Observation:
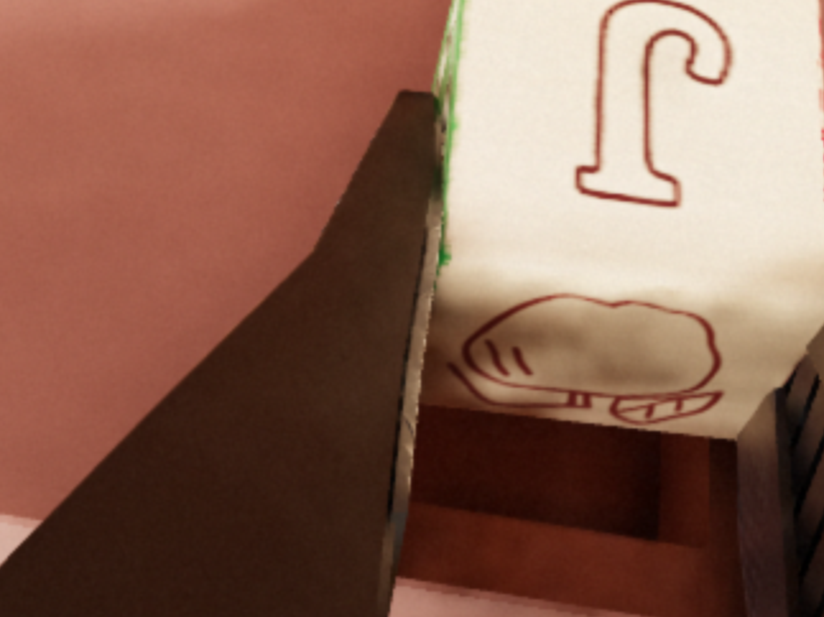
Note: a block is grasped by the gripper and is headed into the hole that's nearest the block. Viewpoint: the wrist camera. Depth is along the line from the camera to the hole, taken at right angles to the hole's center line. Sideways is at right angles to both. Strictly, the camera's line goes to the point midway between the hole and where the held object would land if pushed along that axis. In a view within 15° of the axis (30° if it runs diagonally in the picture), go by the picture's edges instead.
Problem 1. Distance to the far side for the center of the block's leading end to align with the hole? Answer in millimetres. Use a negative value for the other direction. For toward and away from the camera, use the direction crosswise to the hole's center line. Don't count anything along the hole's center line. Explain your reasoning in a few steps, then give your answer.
Leading end at (578,264), hole at (541,348)
Gap along the axis ≈ 3.8 mm
Pushed straight in, it lands at (569,283)
Its miss has a component of 70.7 px to the far side
Scale that way ≈ 9.97 px/mm
Offset = 70.7 / 9.97 = 7.1 mm
Final answer: -7.1
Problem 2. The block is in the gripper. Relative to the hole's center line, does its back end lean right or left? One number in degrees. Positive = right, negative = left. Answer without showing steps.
-1
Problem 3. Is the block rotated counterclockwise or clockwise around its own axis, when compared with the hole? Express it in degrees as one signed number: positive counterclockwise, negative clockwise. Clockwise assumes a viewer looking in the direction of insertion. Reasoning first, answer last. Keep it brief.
Across its leading end, its midline runs from (413,244) to (741,283)
Matched to the hole, that would run from (414,238) to (741,289)
So it's rolled about 2° counterclockwise
Final answer: 2
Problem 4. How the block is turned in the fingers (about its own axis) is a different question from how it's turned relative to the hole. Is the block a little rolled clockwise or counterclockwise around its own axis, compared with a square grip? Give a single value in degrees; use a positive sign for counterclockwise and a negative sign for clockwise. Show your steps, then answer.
Across its leading end, its midline runs from (413,244) to (741,283)
Square in the fingers, that would run from (414,241) to (741,286)
So it's rolled about 1° counterclockwise
Final answer: 1
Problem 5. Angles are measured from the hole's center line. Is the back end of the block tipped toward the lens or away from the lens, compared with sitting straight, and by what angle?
Toward the lens, 4°
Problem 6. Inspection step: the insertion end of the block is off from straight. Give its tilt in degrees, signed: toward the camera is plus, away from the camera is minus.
-4°
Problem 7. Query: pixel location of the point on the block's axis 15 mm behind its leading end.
(609,190)
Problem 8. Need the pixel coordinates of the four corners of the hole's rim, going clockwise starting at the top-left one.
(392,169), (710,225), (709,550), (346,491)
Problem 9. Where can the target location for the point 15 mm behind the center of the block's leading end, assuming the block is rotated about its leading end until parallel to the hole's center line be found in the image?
(617,180)
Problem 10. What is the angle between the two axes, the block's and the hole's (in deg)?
4
